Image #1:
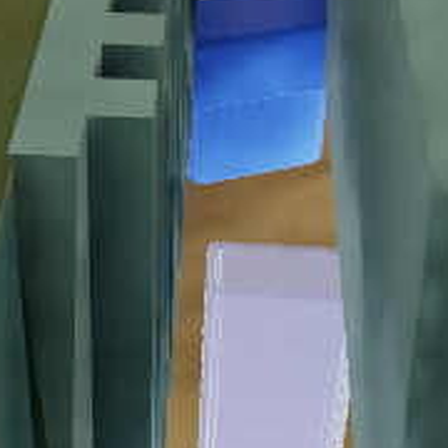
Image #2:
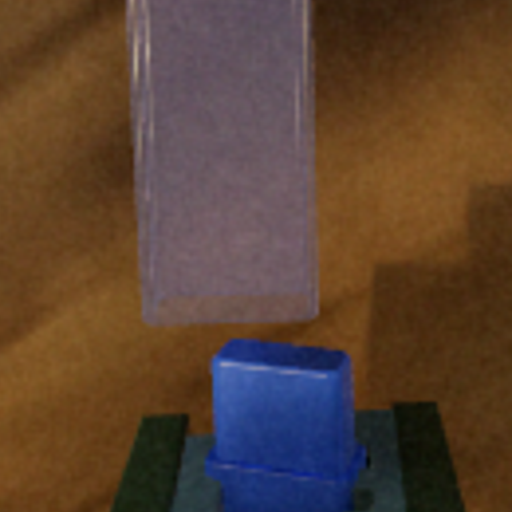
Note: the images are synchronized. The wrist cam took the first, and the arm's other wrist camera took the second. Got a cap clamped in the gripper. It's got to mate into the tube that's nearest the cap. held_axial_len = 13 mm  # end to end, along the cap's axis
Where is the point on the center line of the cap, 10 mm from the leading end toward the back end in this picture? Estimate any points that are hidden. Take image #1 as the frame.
(256, 43)
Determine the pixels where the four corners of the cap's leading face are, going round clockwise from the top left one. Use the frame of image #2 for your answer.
(228, 335), (354, 349), (339, 375), (207, 359)
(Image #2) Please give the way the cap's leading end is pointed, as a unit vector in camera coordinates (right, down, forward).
[-0.03, -0.99, -0.17]
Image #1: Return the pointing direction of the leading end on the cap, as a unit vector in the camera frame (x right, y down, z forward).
[-0.03, 0.84, 0.54]
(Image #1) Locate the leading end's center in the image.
(250, 158)
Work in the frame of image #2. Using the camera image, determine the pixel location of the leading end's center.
(281, 354)
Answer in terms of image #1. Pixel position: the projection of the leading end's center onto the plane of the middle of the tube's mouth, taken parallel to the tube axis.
(247, 217)
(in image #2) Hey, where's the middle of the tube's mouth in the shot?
(233, 306)
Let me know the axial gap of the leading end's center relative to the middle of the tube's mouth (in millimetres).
5.7 mm
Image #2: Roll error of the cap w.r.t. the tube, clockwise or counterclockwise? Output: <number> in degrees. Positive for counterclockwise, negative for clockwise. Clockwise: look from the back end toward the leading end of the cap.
18
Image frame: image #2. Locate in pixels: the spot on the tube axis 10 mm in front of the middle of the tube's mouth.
(239, 454)
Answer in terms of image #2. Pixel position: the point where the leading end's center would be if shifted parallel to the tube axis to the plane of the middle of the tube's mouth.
(278, 274)
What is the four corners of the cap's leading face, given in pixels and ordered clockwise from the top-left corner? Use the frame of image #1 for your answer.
(178, 153), (306, 129), (323, 163), (191, 189)
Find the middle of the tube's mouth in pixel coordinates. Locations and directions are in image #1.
(284, 271)
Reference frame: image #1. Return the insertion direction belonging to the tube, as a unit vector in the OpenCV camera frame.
[-0.03, 0.84, 0.54]
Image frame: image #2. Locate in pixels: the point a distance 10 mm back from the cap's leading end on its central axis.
(287, 487)
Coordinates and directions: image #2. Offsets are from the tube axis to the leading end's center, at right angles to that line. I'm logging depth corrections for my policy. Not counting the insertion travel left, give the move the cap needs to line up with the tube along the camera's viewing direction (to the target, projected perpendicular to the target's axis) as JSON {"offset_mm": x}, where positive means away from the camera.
{"offset_mm": -4.5}
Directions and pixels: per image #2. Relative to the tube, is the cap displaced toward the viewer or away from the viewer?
Away from the viewer
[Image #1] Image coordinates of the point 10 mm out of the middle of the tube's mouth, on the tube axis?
(294, 164)
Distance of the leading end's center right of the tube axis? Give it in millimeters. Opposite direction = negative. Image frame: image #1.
-2.9
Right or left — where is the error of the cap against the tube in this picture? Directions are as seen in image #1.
Left
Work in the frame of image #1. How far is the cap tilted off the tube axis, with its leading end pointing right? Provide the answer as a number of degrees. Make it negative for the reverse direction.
1
